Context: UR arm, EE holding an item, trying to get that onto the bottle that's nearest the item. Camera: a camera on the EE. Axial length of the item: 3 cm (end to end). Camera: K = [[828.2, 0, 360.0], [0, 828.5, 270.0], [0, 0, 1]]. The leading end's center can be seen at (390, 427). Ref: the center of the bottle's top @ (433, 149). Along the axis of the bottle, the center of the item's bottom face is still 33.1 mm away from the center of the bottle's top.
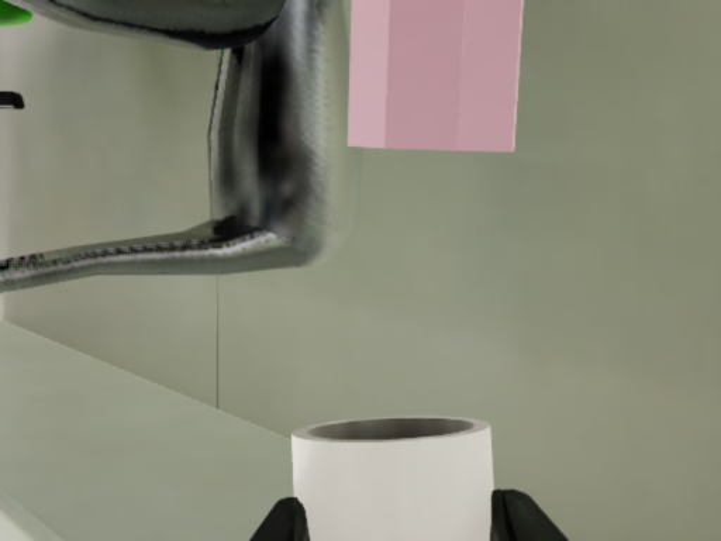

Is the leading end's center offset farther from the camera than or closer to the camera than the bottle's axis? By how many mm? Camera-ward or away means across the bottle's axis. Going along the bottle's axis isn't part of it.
Can't tell exactly from this view: probably between 7 mm closer and 20 mm farther. I'd look again from closer, or from another side.
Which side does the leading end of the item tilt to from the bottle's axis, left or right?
left
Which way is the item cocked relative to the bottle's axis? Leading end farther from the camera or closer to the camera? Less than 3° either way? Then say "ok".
farther
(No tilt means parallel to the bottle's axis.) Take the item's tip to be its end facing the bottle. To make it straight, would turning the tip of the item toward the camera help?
Yes
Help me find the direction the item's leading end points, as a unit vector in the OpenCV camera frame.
[-0.05, -1.00, 0.07]
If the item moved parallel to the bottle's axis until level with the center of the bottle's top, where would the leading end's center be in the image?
(400, 147)
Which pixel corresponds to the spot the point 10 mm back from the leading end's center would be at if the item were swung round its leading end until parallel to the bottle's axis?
(387, 506)
